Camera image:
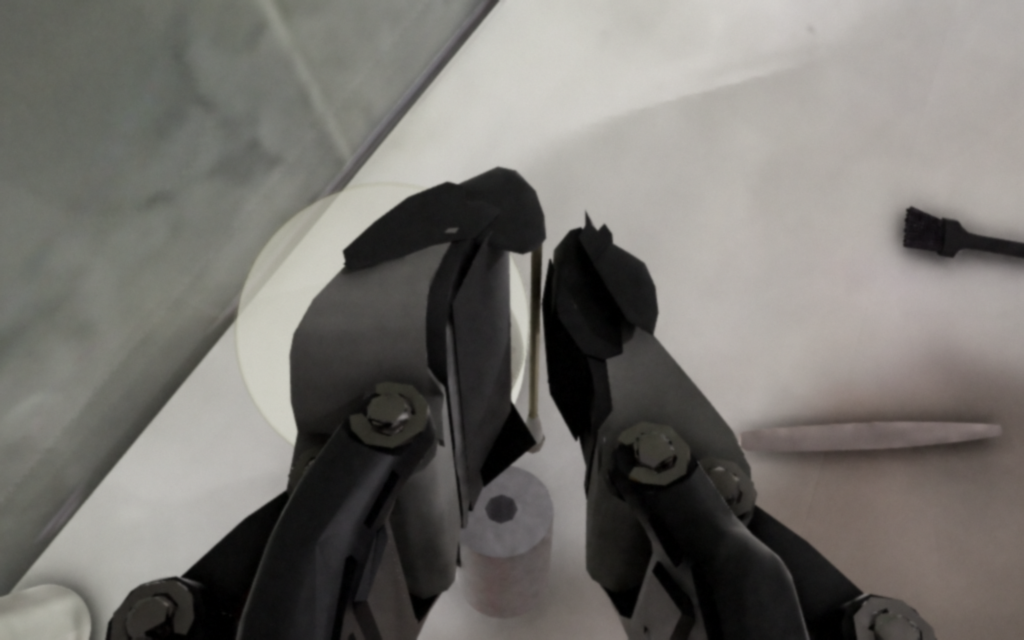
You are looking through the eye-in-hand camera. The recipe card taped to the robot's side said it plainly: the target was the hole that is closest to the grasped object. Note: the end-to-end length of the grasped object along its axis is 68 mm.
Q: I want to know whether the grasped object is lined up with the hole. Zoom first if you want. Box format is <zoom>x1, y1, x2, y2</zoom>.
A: <zoom>380, 360, 580, 560</zoom>
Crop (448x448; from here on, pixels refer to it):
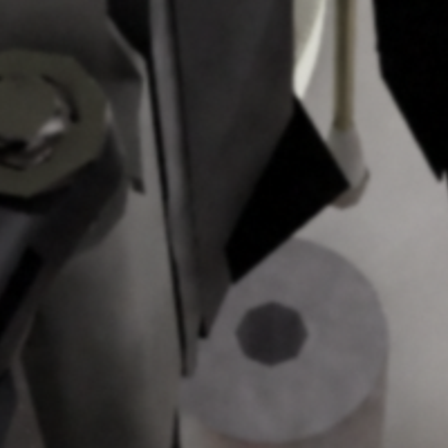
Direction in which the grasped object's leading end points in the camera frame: [0.01, 0.72, 0.70]
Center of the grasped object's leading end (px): (341, 199)
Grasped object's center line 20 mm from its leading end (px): (344, 79)
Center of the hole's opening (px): (271, 333)
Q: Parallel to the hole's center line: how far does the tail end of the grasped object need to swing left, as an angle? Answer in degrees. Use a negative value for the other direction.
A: 0
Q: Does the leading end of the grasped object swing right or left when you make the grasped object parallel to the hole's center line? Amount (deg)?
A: 0°
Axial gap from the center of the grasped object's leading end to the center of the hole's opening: 27.4 mm
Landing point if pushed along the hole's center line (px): (339, 332)
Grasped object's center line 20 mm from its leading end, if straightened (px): (343, 81)
